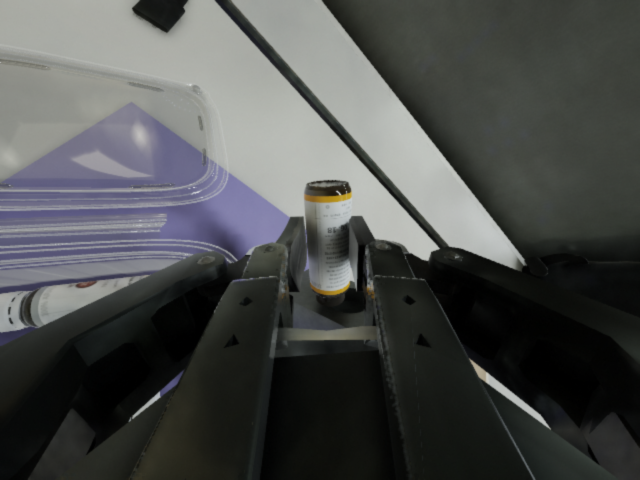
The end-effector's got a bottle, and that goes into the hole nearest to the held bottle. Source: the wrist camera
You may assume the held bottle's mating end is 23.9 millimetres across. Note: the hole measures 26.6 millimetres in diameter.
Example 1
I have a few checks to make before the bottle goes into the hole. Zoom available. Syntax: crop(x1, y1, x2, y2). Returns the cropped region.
crop(210, 120, 450, 360)
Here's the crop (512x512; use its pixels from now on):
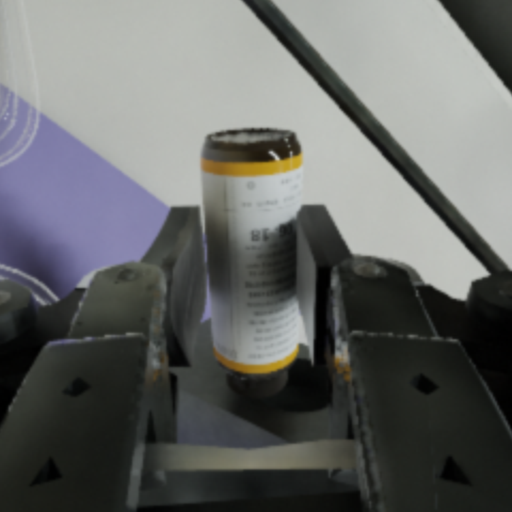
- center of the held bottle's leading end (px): [256, 376]
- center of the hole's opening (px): [296, 382]
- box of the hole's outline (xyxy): [252, 358, 342, 412]
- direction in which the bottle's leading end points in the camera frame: [0.04, 0.91, 0.41]
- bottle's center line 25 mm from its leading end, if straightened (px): [254, 299]
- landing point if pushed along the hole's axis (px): [256, 385]

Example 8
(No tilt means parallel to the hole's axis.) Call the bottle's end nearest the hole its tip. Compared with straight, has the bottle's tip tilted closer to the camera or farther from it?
Farther from the camera.

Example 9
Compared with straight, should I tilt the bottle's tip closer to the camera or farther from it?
Closer to the camera.

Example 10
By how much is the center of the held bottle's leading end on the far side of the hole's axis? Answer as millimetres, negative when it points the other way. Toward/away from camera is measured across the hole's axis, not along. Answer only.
-1.4
